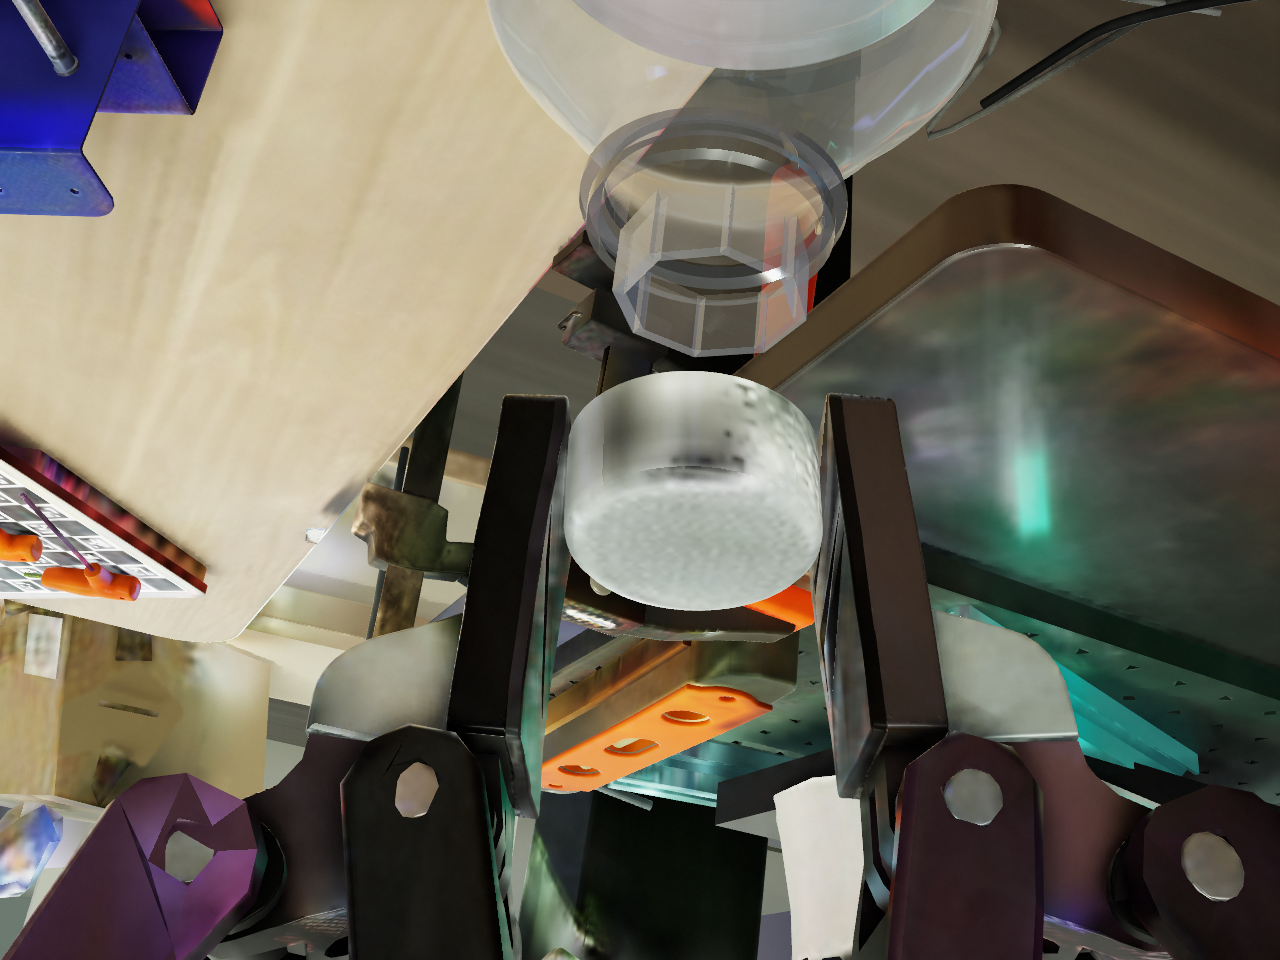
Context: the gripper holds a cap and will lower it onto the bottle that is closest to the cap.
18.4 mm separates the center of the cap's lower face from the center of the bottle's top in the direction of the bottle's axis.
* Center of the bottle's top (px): (709, 305)
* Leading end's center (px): (692, 453)
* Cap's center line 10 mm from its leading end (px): (691, 535)
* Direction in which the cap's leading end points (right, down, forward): [0.03, -0.82, 0.58]
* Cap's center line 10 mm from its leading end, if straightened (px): (684, 542)
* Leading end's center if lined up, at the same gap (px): (695, 453)
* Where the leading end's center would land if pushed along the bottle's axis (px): (706, 305)
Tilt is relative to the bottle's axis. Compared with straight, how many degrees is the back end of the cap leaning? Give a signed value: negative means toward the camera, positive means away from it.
-8.3°
